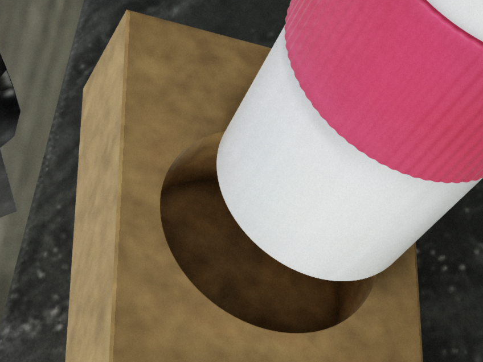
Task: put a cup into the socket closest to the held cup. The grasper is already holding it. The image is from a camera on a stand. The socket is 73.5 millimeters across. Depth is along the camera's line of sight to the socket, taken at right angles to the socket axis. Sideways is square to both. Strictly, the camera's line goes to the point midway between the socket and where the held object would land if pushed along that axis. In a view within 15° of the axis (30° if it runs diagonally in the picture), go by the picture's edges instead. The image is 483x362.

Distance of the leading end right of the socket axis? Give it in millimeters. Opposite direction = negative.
3

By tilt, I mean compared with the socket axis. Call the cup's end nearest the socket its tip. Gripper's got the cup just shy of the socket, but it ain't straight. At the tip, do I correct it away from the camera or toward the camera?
Away

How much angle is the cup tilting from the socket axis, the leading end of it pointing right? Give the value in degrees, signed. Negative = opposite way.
0

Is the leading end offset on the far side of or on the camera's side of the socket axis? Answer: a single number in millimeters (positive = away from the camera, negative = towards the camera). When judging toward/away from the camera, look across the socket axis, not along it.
19

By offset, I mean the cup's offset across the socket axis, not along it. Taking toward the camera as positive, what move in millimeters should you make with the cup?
19 mm
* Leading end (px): (311, 193)
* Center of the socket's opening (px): (271, 228)
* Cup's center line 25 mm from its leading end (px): (347, 148)
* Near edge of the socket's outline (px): (213, 303)
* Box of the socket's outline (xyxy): [160, 130, 378, 333]
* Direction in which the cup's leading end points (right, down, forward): [-0.42, 0.55, 0.72]
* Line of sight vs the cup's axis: 45°
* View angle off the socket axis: 40°
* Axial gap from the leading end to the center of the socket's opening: 3 mm
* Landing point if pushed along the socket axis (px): (308, 198)
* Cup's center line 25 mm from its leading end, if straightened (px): (345, 150)
